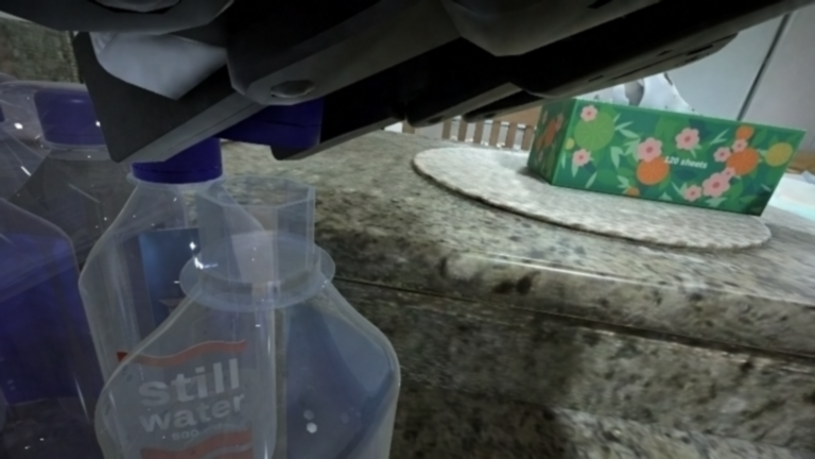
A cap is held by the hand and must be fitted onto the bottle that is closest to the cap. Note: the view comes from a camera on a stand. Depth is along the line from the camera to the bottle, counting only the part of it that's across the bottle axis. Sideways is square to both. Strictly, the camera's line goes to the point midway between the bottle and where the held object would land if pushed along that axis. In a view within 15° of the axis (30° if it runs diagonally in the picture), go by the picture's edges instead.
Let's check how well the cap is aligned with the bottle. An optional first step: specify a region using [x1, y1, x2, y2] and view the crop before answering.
[100, 10, 360, 270]
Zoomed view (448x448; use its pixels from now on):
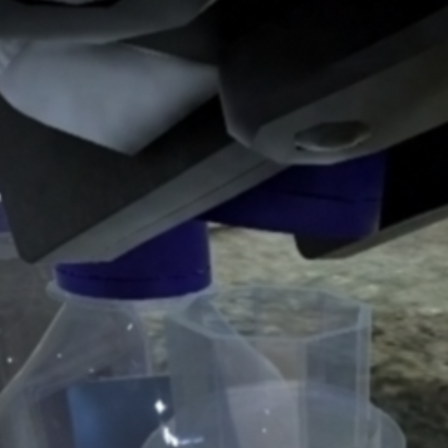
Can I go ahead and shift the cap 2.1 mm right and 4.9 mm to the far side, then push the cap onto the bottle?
Not yet. That move goes the wrong way. Swing the cap's rear end 5° left and 2° to the near side, pivoting on its leading end. Shift the cap 2.1 mm right and 4.9 mm to the near side. Then guide it straight on.
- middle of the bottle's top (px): [277, 309]
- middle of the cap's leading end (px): [254, 212]
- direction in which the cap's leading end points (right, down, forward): [-0.20, 0.93, 0.30]
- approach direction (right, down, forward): [-0.13, 0.92, 0.38]
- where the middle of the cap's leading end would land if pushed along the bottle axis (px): [258, 297]
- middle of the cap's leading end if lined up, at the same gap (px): [274, 220]
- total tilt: 6°
